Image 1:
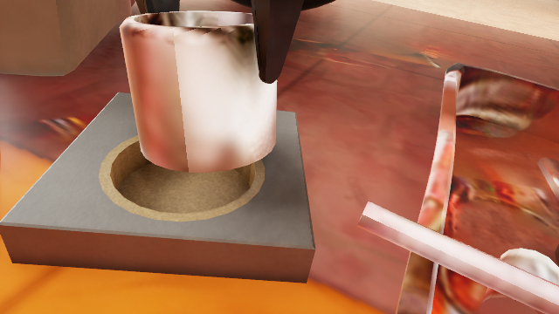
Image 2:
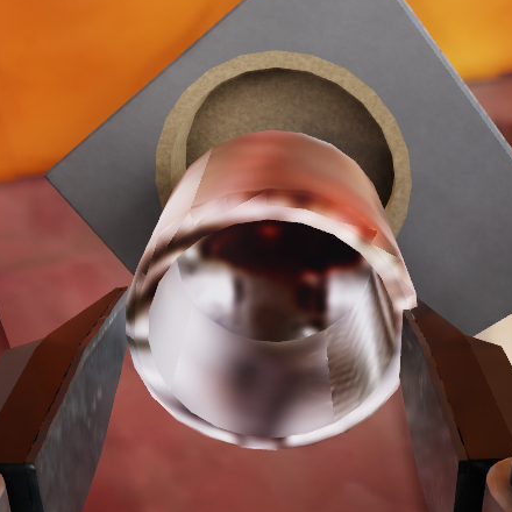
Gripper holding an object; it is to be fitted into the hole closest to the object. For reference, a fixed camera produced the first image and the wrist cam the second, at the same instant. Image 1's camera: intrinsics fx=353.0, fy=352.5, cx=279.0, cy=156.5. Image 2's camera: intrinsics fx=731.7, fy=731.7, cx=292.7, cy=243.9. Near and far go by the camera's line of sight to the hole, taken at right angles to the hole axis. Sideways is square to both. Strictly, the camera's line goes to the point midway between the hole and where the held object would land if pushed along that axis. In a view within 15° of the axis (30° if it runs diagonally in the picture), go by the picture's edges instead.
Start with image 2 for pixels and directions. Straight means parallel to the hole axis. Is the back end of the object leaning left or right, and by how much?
Right, 8°
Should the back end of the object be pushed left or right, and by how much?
Left, 8°
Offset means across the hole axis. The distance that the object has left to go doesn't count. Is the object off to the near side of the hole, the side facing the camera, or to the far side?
far
